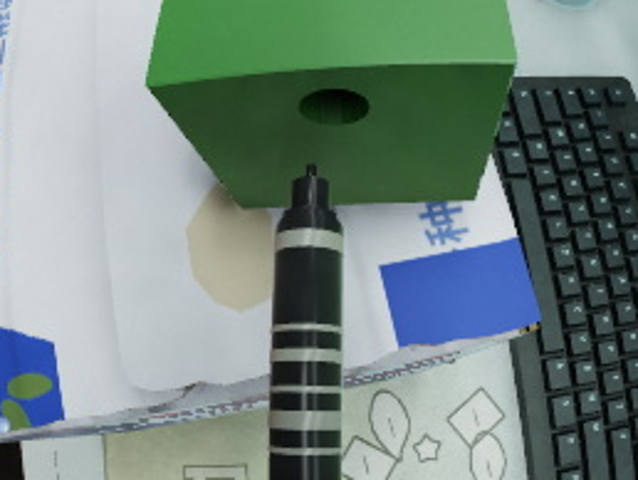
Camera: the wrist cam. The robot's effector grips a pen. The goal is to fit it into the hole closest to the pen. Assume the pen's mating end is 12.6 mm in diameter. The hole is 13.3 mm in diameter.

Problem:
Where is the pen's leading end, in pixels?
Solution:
[311, 163]

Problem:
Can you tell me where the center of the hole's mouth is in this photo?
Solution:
[334, 107]

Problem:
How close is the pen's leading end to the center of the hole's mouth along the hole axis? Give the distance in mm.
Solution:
9 mm

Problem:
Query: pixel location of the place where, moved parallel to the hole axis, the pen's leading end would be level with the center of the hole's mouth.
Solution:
[312, 120]

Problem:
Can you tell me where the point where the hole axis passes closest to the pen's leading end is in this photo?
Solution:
[333, 152]

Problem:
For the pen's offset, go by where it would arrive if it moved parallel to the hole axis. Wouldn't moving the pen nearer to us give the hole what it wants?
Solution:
Yes

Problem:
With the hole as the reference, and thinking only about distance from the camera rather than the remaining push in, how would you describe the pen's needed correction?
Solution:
Closer to the camera

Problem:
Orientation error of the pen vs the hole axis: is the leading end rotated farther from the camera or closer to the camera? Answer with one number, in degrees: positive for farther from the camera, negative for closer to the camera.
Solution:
0

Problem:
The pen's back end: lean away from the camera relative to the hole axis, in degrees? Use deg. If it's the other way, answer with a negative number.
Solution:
0

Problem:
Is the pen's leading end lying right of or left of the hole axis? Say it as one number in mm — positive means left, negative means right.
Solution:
+4
